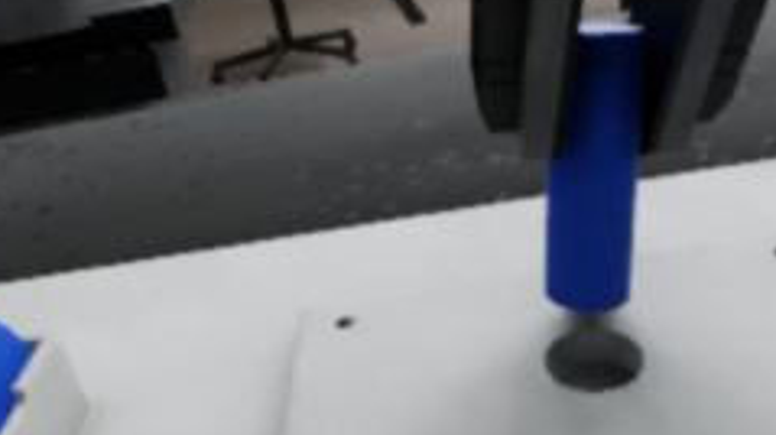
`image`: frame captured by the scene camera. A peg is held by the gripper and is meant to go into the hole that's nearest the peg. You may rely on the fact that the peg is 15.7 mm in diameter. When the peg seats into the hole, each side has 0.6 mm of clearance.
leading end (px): x=586, y=295
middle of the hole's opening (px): x=593, y=358
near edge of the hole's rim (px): x=595, y=390
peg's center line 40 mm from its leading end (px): x=595, y=81
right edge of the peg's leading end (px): x=630, y=297
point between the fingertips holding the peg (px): x=593, y=94
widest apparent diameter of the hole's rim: 99 px
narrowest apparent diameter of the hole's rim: 61 px
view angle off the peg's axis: 66°
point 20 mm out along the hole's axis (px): x=586, y=262
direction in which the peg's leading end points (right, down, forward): [0.03, 0.95, 0.30]
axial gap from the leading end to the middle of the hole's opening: 5.7 mm
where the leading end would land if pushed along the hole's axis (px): x=588, y=320
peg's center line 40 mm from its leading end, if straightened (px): x=572, y=93
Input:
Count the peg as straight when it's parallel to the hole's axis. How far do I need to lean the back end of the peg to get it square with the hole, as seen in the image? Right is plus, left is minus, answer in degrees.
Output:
-6°
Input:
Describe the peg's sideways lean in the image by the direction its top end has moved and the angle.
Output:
Right, 6°
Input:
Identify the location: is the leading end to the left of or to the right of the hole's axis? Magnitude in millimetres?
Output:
left, 0.3 mm
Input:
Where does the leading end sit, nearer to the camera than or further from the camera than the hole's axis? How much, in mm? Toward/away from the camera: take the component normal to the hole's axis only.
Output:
further, 11.4 mm
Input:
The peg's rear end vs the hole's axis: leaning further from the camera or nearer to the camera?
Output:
further
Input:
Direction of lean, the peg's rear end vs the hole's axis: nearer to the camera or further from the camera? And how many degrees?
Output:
further, 10°
